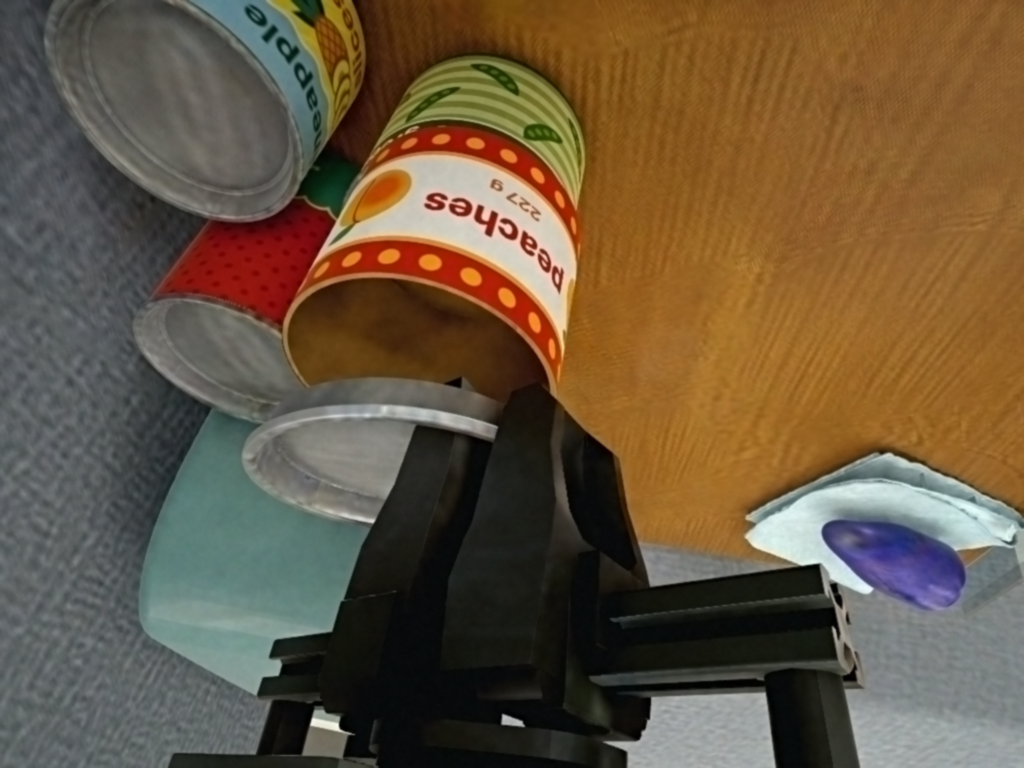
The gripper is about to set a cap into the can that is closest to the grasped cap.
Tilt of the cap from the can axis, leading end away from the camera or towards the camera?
towards
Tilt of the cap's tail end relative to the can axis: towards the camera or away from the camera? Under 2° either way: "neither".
away
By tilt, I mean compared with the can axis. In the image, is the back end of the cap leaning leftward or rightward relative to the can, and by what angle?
Rightward, 9°
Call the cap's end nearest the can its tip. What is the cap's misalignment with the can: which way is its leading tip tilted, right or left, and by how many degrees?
Left, 9 degrees
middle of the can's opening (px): [418, 377]
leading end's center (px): [412, 447]
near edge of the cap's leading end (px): [439, 382]
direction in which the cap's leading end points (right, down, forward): [0.05, -0.86, 0.50]
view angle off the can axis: 55°
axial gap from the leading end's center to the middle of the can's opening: 18.5 mm
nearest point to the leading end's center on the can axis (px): [395, 442]
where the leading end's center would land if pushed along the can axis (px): [434, 382]
